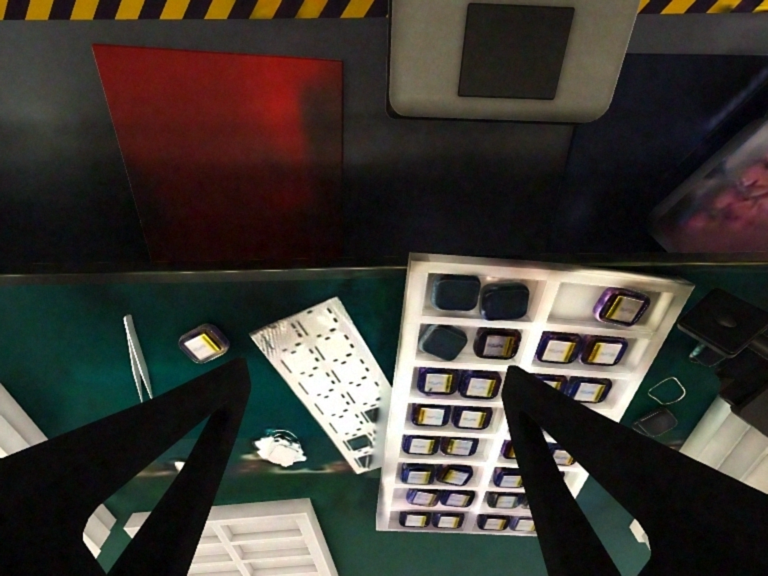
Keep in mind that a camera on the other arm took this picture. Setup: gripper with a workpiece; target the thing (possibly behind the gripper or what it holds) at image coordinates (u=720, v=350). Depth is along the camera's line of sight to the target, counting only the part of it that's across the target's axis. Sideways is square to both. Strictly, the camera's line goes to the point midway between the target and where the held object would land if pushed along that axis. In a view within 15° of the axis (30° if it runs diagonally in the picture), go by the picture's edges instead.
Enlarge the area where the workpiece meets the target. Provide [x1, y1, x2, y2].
[648, 290, 768, 410]
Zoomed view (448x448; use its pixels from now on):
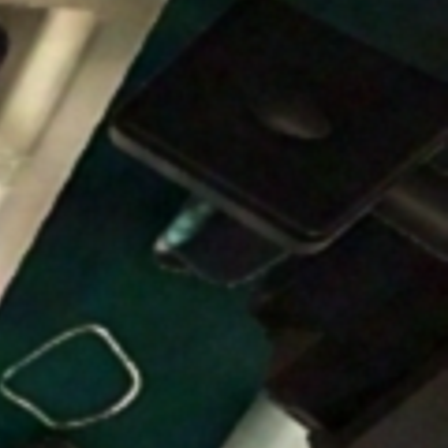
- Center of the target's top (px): (269, 224)
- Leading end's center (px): (345, 282)
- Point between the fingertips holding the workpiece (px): (358, 291)
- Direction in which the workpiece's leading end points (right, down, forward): [0.03, -0.29, 0.96]
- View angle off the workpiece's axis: 52 degrees
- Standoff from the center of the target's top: 29.2 mm
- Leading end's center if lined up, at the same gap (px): (364, 287)
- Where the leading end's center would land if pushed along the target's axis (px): (251, 219)
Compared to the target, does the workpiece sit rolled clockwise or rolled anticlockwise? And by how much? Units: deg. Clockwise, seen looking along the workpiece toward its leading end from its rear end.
0 degrees
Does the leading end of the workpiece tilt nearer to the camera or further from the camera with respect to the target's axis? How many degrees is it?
Further, 7 degrees
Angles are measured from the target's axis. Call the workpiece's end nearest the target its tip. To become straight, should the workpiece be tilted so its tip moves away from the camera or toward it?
It should be tilted so its tip moves toward the camera.
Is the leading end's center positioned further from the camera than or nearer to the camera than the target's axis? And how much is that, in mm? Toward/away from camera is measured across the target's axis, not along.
Nearer, 6.5 mm
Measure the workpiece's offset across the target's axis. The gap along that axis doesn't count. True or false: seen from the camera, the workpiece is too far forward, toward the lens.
True
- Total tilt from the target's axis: 10 degrees
